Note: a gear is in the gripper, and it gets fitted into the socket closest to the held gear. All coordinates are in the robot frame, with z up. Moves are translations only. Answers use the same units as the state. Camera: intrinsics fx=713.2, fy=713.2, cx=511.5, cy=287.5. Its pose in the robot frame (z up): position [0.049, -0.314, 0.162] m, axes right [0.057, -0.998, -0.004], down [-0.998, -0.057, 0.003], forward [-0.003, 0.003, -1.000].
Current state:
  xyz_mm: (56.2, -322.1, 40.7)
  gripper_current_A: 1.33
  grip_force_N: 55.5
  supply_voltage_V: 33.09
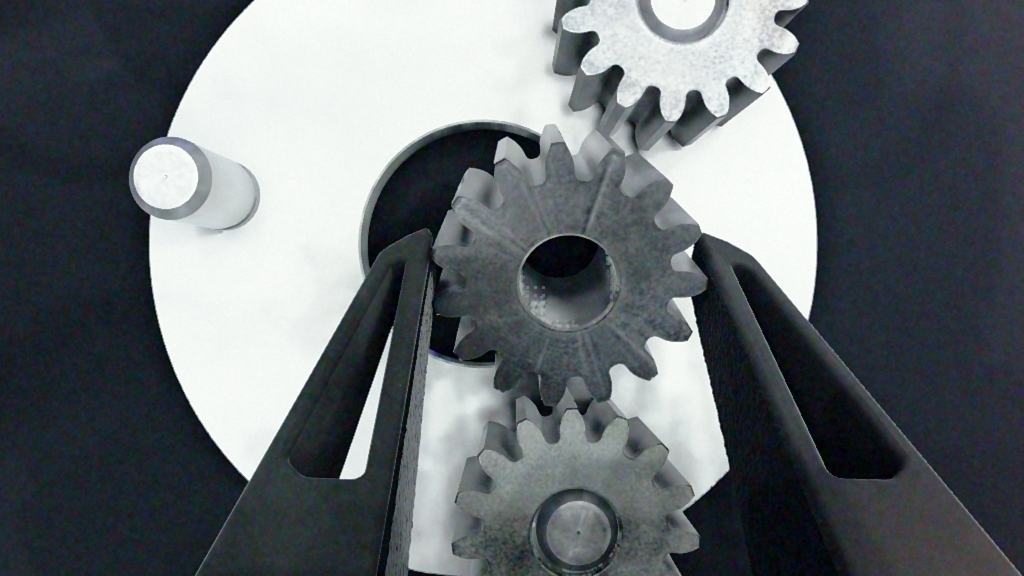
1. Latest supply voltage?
33.09 V
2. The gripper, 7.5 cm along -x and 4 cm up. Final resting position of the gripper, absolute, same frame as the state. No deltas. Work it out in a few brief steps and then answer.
Now at (56.2, -322.1, 40.7)
Move by (-75.0, 0.0, 40.0)
x: 56.2 - 75.0 = -18.8
y: -322.1 + 0.0 = -322.1
z: 40.7 + 40.0 = 80.7
Answer: (-18.8, -322.1, 80.7)
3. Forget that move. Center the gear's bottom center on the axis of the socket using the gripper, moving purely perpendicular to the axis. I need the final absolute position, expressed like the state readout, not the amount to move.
(55.3, -307.3, 40.7)
